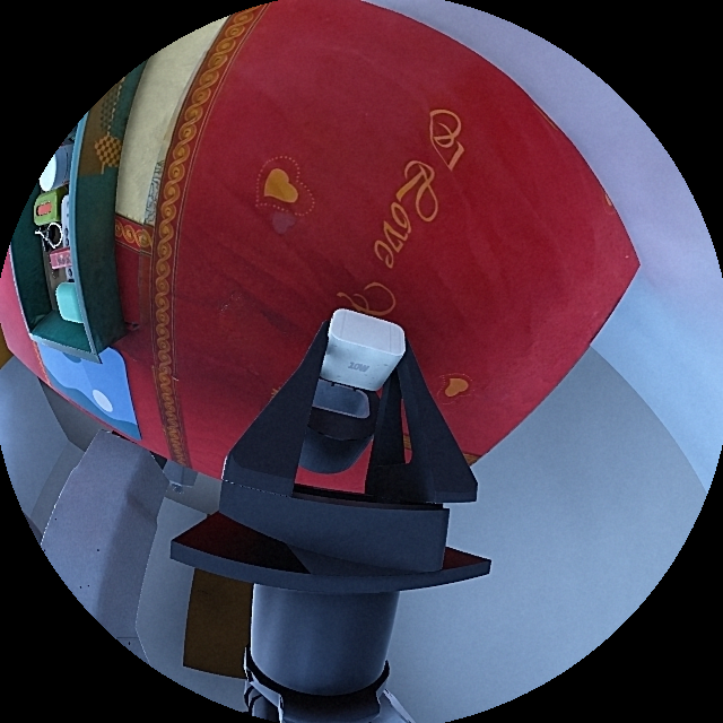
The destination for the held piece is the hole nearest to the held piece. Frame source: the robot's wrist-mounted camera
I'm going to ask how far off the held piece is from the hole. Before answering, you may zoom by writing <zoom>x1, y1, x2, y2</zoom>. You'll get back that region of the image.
<zoom>240, 290, 430, 480</zoom>
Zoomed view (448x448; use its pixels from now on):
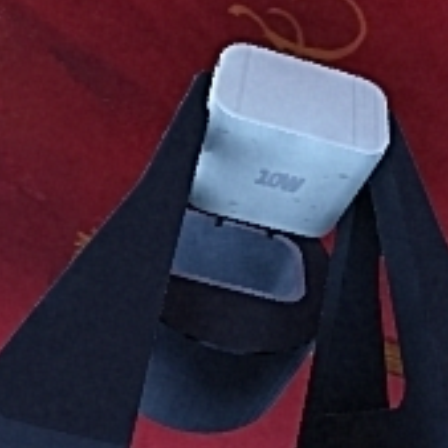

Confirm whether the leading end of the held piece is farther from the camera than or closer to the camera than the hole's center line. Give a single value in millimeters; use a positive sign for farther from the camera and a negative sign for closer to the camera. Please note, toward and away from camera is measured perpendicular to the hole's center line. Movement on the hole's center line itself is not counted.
-0.2

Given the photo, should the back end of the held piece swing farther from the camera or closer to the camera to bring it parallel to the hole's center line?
farther

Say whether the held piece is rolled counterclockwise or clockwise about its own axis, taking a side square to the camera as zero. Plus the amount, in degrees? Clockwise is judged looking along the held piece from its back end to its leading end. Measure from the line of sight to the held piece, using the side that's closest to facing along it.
counterclockwise, 14.5 deg
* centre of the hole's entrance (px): (230, 253)
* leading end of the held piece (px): (244, 223)
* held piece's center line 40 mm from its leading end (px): (295, 116)
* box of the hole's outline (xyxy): [161, 212, 295, 295]
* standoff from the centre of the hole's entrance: 10.6 mm
